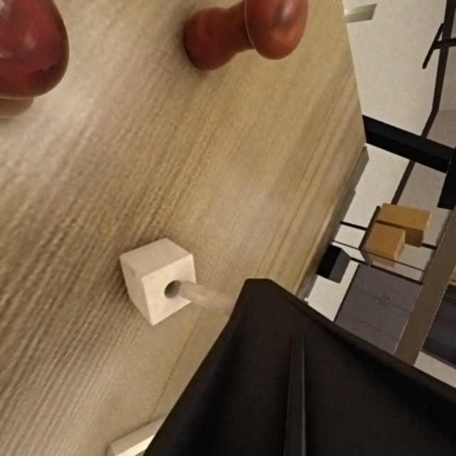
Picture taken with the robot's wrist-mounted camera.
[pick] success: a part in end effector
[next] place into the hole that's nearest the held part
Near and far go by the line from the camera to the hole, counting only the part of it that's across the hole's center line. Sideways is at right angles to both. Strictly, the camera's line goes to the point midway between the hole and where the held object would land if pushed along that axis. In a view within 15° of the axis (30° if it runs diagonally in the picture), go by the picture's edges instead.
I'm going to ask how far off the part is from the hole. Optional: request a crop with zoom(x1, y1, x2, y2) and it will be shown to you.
zoom(140, 250, 240, 350)
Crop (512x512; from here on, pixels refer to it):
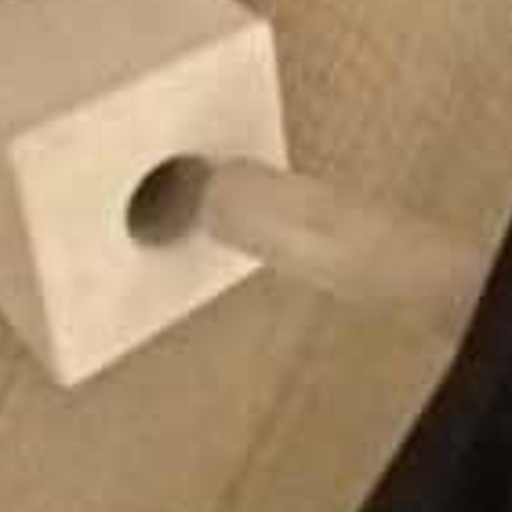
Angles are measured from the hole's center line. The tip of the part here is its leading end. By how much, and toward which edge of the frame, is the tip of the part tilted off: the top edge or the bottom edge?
12.9° toward the bottom edge
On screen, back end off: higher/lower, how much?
Higher, 12.9°
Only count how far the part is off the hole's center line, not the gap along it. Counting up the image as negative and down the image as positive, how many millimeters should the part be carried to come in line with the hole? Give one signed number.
+4 mm
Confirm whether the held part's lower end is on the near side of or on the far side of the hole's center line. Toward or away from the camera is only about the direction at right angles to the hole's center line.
far side
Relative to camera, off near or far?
Far
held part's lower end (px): (231, 198)
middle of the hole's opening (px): (174, 204)
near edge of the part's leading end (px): (207, 178)
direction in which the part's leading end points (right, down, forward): [-0.79, -0.10, 0.60]
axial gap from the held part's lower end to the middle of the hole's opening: 1 mm
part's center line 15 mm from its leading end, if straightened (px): (320, 274)
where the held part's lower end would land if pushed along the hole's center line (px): (223, 192)
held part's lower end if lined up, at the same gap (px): (182, 210)
